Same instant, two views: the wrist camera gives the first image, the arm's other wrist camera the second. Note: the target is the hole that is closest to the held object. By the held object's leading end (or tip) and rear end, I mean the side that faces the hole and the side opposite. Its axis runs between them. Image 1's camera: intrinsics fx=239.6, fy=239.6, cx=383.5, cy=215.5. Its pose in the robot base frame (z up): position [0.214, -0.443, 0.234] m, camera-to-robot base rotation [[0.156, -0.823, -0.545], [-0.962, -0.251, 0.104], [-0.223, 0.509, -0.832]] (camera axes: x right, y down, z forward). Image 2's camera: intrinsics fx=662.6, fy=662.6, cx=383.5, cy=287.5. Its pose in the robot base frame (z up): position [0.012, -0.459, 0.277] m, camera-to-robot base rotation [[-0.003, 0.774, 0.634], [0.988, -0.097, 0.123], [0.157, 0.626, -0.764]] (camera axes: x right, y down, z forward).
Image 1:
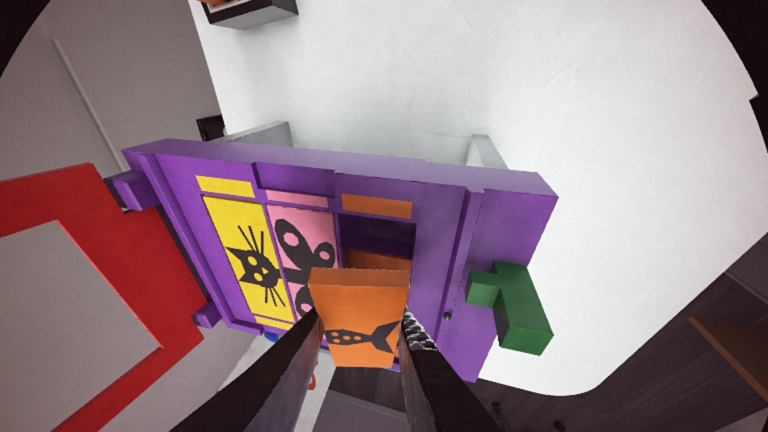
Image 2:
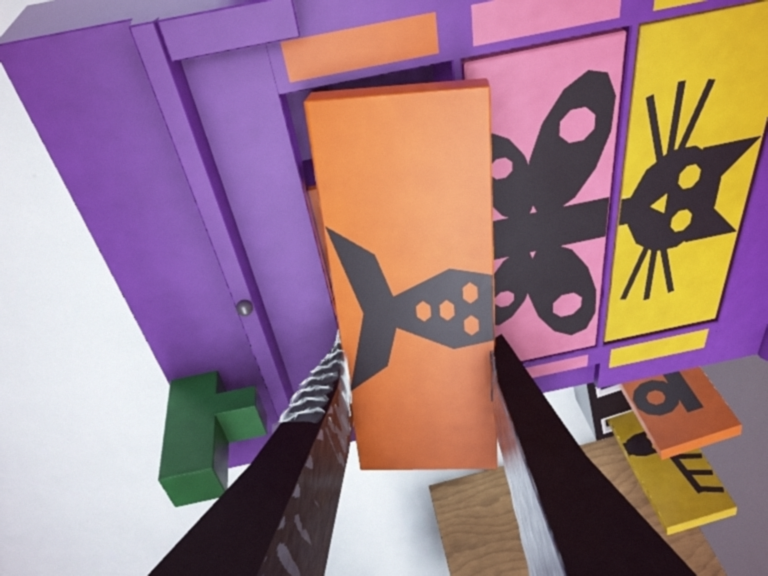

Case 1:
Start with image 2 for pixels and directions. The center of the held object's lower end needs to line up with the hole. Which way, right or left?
left
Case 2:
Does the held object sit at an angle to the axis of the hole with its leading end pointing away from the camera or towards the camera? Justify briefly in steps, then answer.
Leading end at (415, 295)
10 mm back along its center line: (413, 319)
If it were straight, that would be at (424, 325)
The difference has a component of 7.7 px towards the camera
At about 3.44 px/mm, that's 7.7 / 3.44 = 2.2 mm
Its rear end leans asin(2.2 / 10) = 13° that way, so its leading end points away from the camera
So: away
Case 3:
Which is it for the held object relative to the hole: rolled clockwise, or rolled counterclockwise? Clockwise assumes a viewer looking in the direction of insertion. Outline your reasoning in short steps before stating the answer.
Across its leading end, its midline runs from (340, 298) to (492, 292)
Matched to the hole, that would run from (340, 301) to (492, 288)
So it's rolled about 3° clockwise
So: clockwise
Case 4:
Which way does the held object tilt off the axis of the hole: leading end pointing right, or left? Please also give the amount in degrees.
right, 11°
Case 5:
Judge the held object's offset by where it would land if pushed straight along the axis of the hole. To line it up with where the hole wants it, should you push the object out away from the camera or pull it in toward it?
Push out
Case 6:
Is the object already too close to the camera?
Yes
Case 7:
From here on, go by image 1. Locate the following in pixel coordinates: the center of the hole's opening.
(375, 292)
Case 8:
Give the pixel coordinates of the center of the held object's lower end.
(362, 323)
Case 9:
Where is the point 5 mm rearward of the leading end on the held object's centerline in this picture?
(362, 333)
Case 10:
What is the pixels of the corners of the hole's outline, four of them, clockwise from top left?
(337, 212), (417, 223), (403, 349), (349, 336)
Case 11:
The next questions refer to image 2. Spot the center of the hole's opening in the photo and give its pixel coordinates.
(395, 260)
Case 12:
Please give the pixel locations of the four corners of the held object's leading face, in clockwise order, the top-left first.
(309, 92), (488, 77), (496, 450), (363, 451)
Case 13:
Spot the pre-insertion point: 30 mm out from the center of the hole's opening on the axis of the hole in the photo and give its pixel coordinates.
(419, 345)
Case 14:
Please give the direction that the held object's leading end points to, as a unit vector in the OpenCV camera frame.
[0.08, -0.49, 0.87]
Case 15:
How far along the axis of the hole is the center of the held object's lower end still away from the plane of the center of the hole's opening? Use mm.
17.1 mm
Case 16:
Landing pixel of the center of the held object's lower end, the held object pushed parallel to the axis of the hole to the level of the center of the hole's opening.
(401, 250)
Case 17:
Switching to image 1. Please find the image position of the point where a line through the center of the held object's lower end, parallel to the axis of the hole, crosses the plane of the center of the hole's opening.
(372, 295)
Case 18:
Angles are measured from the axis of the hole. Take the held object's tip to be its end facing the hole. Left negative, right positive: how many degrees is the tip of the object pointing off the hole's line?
-14°
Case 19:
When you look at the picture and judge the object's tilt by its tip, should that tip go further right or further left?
The tip should go further right.
